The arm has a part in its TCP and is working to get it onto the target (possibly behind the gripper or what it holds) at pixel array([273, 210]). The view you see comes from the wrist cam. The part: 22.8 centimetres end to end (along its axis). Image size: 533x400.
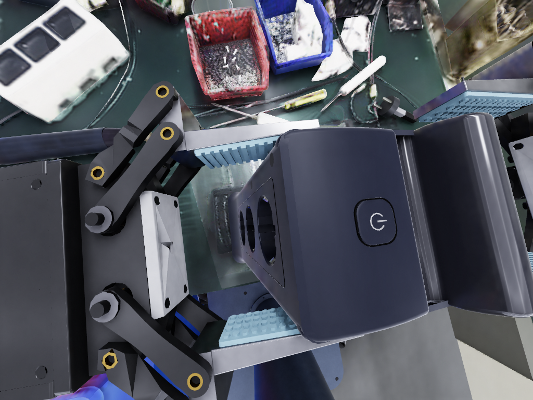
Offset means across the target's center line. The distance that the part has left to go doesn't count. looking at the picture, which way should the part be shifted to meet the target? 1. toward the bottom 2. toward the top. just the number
2

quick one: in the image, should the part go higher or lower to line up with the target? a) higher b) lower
a

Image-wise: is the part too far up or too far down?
Too far down

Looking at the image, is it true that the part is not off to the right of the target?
Yes

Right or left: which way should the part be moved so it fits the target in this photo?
right

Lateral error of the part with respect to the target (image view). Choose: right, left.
Left

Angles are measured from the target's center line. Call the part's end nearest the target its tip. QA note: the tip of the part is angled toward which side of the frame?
Left

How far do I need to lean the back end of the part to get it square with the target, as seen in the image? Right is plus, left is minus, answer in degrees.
-8.6°
